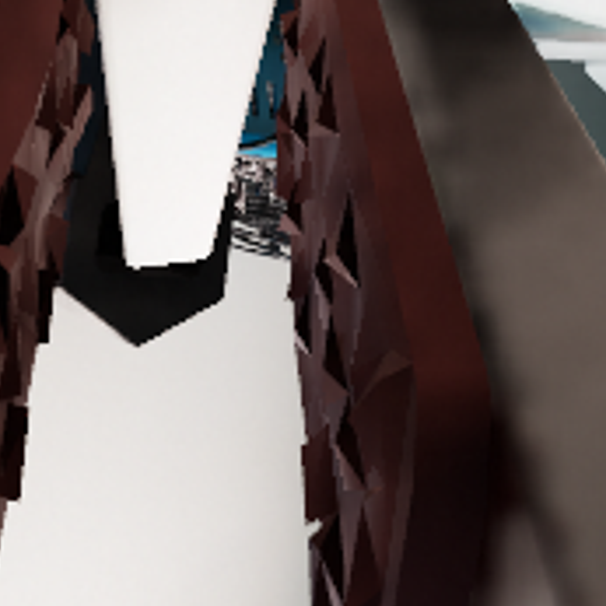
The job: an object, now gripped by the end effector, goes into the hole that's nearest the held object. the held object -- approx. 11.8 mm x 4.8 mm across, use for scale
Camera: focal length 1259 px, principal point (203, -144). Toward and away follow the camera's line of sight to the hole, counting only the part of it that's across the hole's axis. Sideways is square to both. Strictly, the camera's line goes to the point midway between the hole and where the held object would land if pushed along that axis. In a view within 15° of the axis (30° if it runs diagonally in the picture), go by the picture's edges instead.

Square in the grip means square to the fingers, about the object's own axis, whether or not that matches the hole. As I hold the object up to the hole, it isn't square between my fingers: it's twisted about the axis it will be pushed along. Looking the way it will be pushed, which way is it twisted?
Counterclockwise
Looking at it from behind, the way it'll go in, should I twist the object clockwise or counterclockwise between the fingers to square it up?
clockwise
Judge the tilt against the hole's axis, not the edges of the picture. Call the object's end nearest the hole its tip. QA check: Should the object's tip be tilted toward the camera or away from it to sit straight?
The tip should be tilted 28° toward the camera.
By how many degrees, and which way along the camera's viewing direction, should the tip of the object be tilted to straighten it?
28° toward the camera
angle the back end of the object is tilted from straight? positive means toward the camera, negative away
+28°
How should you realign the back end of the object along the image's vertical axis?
Tilt it down
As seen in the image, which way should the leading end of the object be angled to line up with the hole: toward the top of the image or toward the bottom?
top
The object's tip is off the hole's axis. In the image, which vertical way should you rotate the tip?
Up
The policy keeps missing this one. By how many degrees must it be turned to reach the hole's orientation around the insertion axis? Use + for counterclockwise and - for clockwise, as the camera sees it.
-11°
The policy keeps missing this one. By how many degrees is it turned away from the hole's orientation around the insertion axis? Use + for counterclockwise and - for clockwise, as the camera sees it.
11°
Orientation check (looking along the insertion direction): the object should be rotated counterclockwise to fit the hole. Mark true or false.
False
